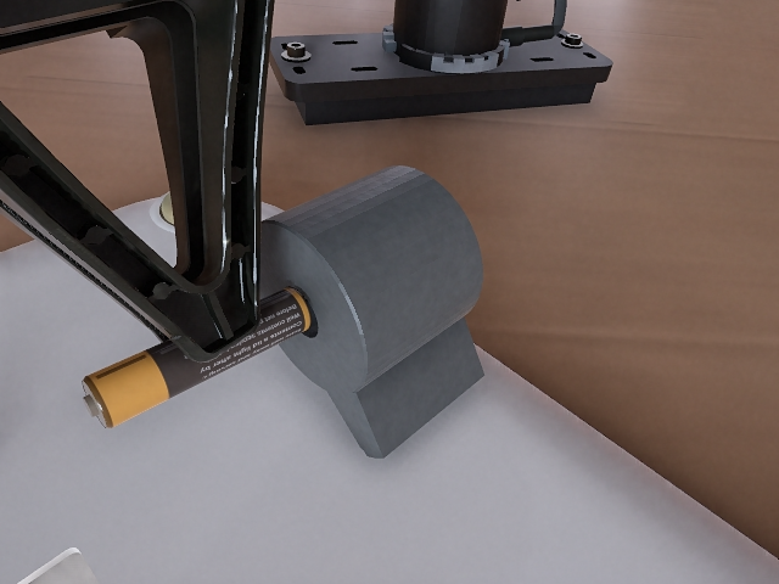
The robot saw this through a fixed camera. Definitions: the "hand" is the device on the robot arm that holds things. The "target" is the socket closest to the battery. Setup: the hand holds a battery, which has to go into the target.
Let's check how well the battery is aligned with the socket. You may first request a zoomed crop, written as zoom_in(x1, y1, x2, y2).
zoom_in(100, 170, 370, 440)
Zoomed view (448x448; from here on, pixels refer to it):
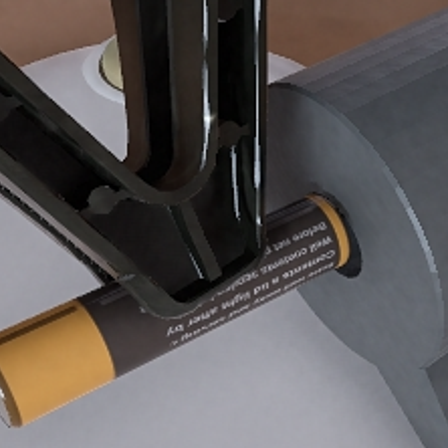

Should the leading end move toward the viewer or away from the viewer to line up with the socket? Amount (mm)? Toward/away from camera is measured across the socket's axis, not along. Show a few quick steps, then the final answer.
Leading end at (330, 227), socket at (331, 235)
Gap along the axis ≈ 1.1 mm
Pushed straight in, it lands at (337, 224)
Its miss has a component of 10.7 px toward the viewer
Scale that way ≈ 3.19 px/mm
Offset = 10.7 / 3.19 = 3.4 mm
Final answer: away, 3.4 mm

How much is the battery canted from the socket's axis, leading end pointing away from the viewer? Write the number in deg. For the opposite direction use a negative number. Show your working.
If it were straight, the battery would be seen about 65° from end-on
It's seen about 63° from end-on
Its tail end leans 65 - 63 = 2° toward the viewer, so its leading end points away from the viewer
Final answer: 2

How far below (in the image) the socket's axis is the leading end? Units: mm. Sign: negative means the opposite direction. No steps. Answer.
-1.0
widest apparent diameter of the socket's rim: 96 px
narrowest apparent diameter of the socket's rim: 40 px
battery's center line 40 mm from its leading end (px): (26, 371)
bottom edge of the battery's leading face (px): (348, 262)
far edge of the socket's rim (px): (314, 245)
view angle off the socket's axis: 65°
